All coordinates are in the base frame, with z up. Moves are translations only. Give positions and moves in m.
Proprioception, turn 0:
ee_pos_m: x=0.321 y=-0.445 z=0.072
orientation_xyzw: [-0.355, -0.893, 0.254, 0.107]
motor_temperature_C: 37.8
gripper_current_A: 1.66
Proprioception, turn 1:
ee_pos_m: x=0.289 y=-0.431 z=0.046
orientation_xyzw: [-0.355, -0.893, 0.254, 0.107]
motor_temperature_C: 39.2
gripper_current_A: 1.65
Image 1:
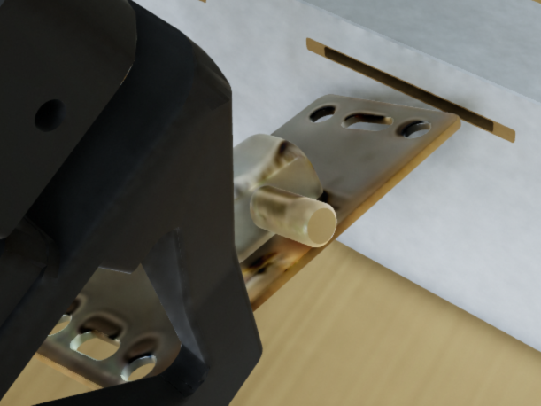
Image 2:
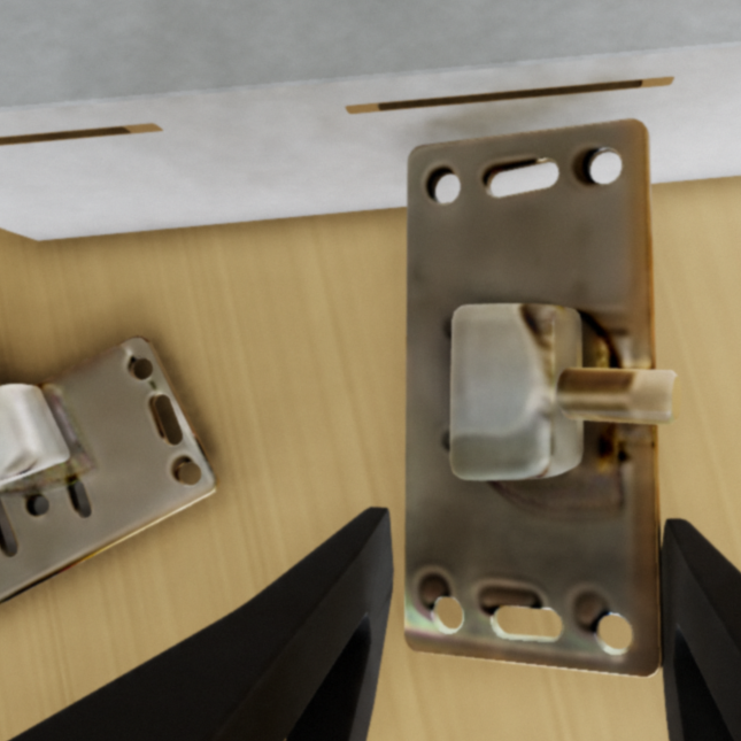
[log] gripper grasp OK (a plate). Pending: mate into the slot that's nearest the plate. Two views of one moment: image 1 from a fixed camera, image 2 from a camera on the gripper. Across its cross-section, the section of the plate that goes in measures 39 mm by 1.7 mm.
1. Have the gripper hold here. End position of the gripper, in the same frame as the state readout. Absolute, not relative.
x=0.289 y=-0.431 z=0.046

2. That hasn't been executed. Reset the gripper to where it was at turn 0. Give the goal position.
x=0.321 y=-0.445 z=0.072
